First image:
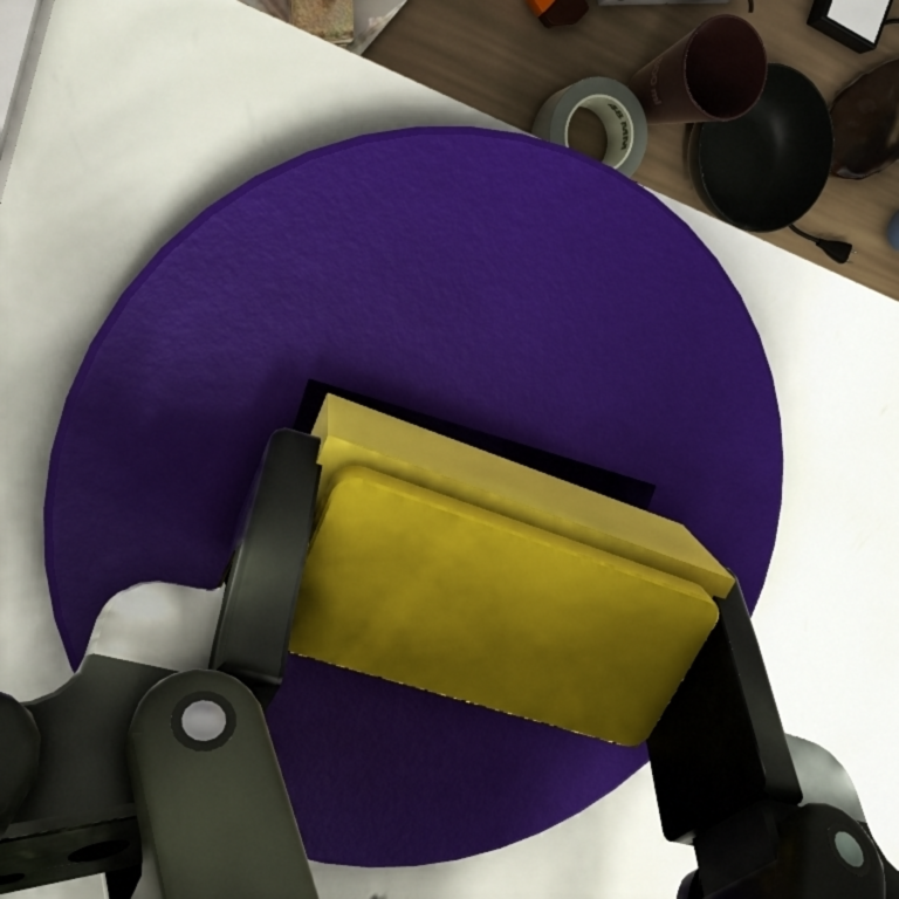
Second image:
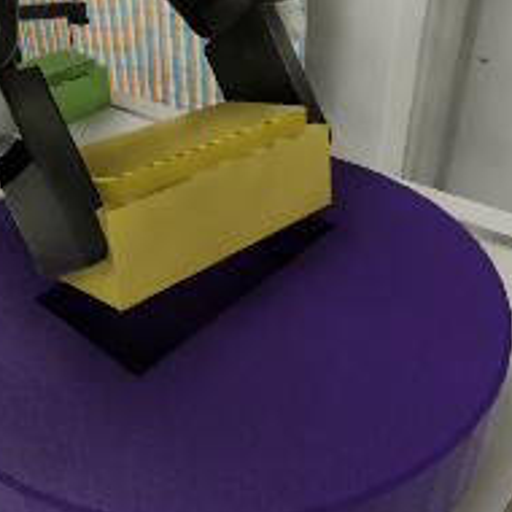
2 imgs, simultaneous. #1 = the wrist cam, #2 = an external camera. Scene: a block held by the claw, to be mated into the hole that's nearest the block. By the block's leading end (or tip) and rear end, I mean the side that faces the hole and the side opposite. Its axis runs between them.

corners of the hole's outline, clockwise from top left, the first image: (308, 378), (656, 485), (592, 657), (243, 583)
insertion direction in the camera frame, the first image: [-0.29, -0.21, 0.93]
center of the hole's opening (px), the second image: (191, 260)
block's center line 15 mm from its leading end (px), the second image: (181, 171)

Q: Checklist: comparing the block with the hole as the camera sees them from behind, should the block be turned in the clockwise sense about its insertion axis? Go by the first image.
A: No

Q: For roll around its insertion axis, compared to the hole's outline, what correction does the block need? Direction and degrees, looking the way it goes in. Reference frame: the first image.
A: Counterclockwise 3°
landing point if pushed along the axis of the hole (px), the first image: (462, 533)

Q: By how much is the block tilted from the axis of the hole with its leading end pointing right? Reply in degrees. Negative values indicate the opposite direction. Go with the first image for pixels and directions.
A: 9

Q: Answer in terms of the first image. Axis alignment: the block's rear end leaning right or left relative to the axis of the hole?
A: left

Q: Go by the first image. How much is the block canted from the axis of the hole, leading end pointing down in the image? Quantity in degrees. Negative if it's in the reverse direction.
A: -7

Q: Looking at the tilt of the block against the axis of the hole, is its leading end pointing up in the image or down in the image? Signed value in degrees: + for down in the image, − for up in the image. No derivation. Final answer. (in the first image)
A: -7
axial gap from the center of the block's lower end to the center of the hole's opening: 7.4 mm

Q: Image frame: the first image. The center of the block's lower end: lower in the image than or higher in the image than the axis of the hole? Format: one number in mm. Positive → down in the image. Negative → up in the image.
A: 0.4
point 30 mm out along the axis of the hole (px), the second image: (184, 145)
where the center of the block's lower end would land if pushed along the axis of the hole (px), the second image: (190, 259)
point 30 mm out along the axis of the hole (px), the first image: (531, 597)
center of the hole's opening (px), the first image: (464, 531)
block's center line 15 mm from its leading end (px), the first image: (493, 593)
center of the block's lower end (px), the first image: (476, 547)
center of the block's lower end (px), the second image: (188, 233)
